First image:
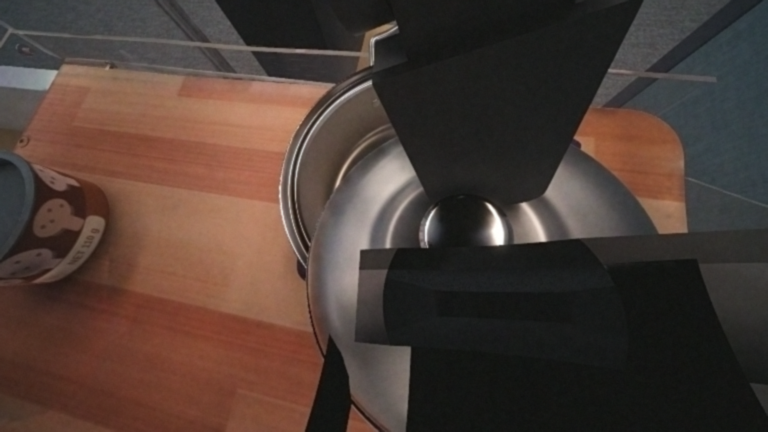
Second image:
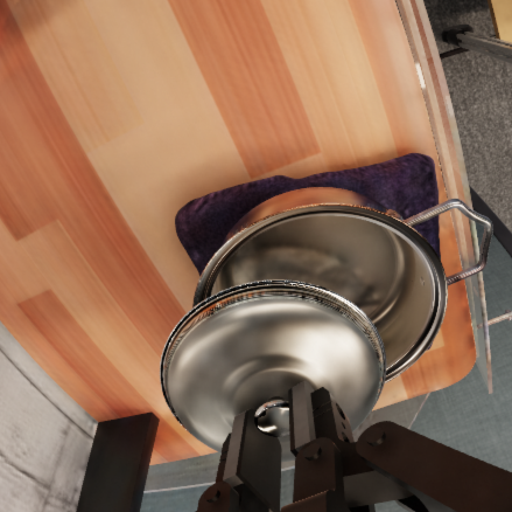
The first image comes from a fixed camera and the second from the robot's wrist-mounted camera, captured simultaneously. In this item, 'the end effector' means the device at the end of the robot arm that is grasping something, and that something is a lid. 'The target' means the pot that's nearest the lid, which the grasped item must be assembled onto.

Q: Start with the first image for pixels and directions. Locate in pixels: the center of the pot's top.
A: [416, 175]
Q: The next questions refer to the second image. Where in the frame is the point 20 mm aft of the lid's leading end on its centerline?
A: [277, 417]
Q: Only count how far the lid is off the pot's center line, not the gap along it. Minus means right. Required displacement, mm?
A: -21 mm
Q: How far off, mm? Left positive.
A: 21 mm
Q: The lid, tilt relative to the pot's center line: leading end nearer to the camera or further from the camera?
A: further
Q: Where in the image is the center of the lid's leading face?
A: [274, 382]
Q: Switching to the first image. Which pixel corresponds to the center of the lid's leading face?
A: [458, 256]
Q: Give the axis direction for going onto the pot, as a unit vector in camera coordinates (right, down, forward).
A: [0.09, 0.23, 0.97]
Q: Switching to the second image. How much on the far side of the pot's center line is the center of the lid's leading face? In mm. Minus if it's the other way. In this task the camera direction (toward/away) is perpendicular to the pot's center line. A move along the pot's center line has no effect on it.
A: +22
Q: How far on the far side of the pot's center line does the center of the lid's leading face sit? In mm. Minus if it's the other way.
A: +22
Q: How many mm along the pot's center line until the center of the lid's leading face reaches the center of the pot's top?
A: 11 mm
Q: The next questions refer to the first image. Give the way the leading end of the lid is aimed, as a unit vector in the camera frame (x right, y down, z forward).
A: [0.23, 0.35, 0.91]
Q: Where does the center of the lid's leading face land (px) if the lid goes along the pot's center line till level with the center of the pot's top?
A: [451, 258]
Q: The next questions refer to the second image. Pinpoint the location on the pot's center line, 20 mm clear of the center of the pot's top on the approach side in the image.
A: [329, 356]
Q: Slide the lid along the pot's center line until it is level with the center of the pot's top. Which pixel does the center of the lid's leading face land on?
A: [273, 363]
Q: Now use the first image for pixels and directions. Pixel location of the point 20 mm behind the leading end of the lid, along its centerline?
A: [463, 236]
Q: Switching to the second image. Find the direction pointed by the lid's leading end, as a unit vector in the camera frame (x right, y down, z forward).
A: [-0.10, -0.37, 0.92]
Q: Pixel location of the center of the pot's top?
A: [322, 318]
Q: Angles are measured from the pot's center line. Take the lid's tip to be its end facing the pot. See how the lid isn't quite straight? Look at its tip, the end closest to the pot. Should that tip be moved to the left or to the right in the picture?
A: Right
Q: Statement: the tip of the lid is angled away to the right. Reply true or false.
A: false
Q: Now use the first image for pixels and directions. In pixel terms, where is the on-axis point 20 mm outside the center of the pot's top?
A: [419, 145]
